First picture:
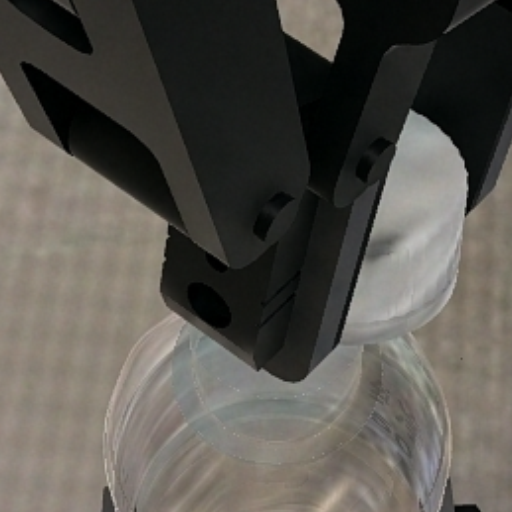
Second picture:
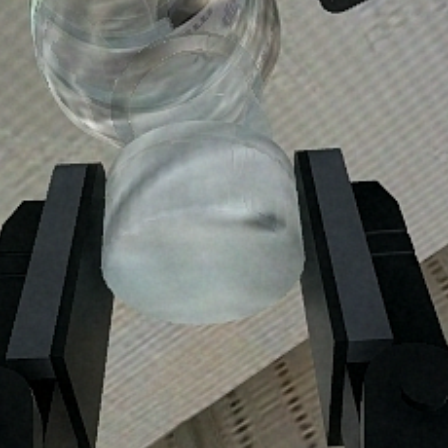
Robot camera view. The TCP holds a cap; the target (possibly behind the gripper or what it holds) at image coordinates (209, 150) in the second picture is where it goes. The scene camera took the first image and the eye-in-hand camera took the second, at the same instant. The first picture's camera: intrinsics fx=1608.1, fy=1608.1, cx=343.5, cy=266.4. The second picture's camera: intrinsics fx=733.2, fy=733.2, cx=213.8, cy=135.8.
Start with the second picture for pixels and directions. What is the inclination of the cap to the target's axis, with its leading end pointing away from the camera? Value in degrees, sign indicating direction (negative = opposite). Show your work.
Leading end at [201, 188]
10 mm back along its center line: [203, 239]
If it were straight, that would be at [217, 230]
The difference has a component of 4.3 px farther from the camera
At about 4.65 px/mm, that's 4.3 / 4.65 = 0.9 mm
Its rear end leans asin(0.9 / 10) = 5° that way, so its leading end points closer to the camera
Answer: -5
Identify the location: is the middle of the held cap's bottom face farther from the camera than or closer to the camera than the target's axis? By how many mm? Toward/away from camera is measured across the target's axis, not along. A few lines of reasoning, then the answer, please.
The second picture: leading end at [201, 188], target at [209, 150]
The first picture: leading end at [341, 258], target at [276, 318]
Let g be the gap along the axis, d the offset away from the second picture's camera, and s the offset to the right in the second picture
s ≈ -3.7 mm
In the second picture it looks 5.1 mm out along the axis: 0.64 g + 0.77 d + 0.02 s = 5.1
In the first picture it looks 8.4 mm across the axis (right is positive): -0.91 d - 0.42 s = 8.4
Solving: g = 17.1 mm, d = -7.5 mm
Answer: 7.5 mm closer
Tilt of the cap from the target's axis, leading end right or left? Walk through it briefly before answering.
Leading end at [201, 188]
10 mm back along its center line: [203, 239]
If it were straight, that would be at [217, 230]
The difference has a component of 16.4 px left
At about 6.64 px/mm, that's 16.4 / 6.64 = 2.5 mm
Its rear end leans asin(2.5 / 10) = 14° that way, so its leading end points right
Answer: Right
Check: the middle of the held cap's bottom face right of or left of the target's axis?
Left
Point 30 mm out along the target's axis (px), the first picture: [277, 209]
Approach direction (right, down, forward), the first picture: [-0.04, 0.48, 0.88]
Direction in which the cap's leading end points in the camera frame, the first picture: [-0.05, 0.69, 0.72]
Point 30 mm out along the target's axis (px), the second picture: [258, 265]
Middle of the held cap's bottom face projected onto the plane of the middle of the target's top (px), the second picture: [178, 127]
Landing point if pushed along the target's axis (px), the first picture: [336, 317]
